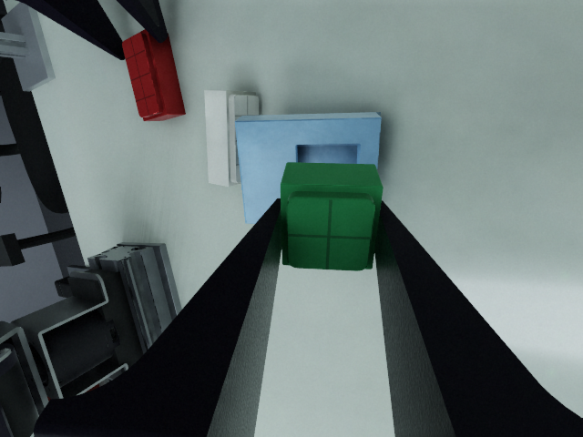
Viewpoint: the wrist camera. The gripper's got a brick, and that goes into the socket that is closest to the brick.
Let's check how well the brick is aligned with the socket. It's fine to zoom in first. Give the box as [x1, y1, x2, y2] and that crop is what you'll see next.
[220, 70, 460, 310]
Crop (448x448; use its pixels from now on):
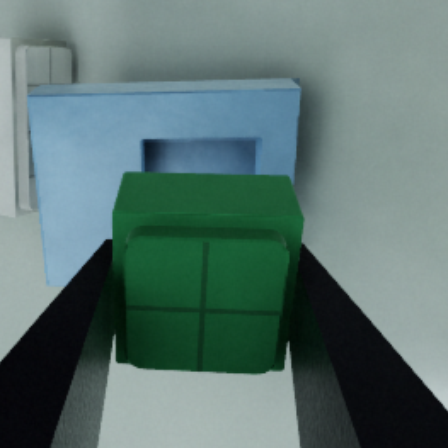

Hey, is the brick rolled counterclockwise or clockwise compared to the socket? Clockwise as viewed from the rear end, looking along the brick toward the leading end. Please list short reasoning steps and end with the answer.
Across its leading end, its midline runs from (123, 245) to (281, 250)
Matched to the socket, that would run from (124, 247) to (281, 248)
So it's rolled about 2° clockwise
So: clockwise

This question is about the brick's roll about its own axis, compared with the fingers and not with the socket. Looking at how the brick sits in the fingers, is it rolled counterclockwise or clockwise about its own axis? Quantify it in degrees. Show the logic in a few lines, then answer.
Across its leading end, its midline runs from (123, 245) to (281, 250)
Square in the fingers, that would run from (123, 245) to (281, 249)
So it's rolled about 1° clockwise
So: 1° clockwise

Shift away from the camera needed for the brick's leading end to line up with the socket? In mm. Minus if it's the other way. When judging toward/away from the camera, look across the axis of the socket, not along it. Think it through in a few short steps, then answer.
Leading end at (202, 247), socket at (200, 196)
Gap along the axis ≈ 63.3 mm
Pushed straight in, it lands at (196, 165)
Its miss has a component of 31.2 px closer to the camera
Scale that way ≈ 3.27 px/mm
Offset = 31.2 / 3.27 = 9.5 mm
So: 9.5

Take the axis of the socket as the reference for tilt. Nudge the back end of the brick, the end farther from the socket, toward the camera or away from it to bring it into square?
Toward the camera

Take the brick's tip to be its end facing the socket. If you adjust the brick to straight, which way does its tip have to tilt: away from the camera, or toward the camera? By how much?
Away from the camera, 4 degrees

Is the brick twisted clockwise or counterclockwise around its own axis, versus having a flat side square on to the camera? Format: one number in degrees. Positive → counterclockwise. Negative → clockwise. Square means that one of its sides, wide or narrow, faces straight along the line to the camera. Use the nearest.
-3

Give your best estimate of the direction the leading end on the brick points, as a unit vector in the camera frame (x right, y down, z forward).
[0.09, -0.48, 0.87]

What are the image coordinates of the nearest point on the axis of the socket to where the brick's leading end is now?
(206, 289)
